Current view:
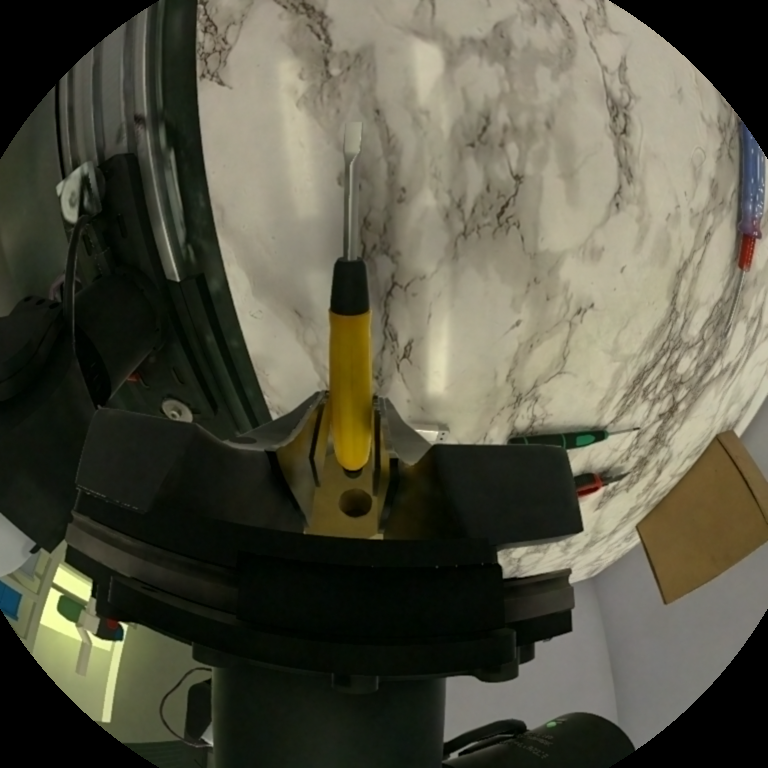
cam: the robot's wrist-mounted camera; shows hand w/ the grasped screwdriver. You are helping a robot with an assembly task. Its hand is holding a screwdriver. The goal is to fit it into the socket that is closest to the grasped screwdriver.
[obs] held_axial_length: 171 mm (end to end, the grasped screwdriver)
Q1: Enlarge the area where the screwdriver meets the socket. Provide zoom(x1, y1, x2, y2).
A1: zoom(250, 380, 450, 580)
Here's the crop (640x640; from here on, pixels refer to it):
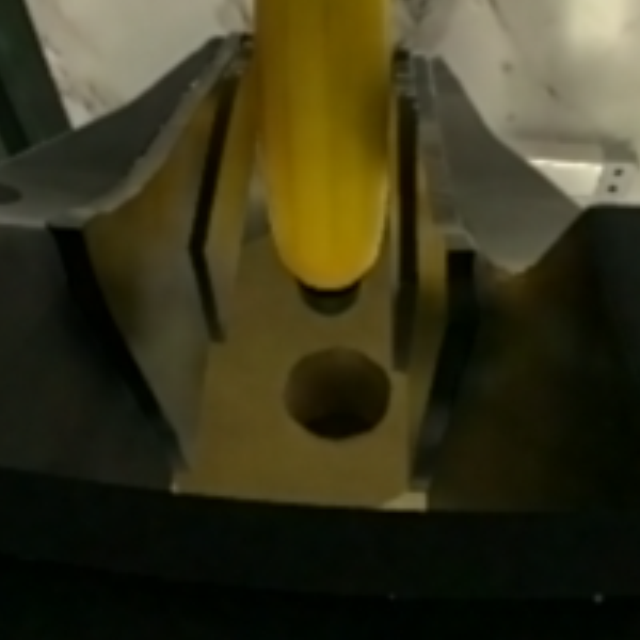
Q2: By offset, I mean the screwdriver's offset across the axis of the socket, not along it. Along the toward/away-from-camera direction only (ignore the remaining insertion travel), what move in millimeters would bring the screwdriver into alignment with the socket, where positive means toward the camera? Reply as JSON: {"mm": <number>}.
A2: {"mm": 3.3}
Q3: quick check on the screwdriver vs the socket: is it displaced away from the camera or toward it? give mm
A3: away from the camera, 3.3 mm
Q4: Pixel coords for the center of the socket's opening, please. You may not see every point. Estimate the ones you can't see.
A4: (337, 392)
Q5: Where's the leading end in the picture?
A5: (330, 299)
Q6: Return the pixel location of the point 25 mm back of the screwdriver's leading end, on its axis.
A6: (327, 212)
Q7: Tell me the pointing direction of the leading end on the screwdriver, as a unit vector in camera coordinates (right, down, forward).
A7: [-0.05, 0.79, 0.61]
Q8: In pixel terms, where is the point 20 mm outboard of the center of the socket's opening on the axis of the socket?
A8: (335, 341)
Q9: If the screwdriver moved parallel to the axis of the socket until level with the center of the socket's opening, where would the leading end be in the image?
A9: (333, 379)
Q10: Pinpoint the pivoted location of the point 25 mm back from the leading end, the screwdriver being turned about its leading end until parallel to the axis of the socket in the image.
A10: (327, 214)
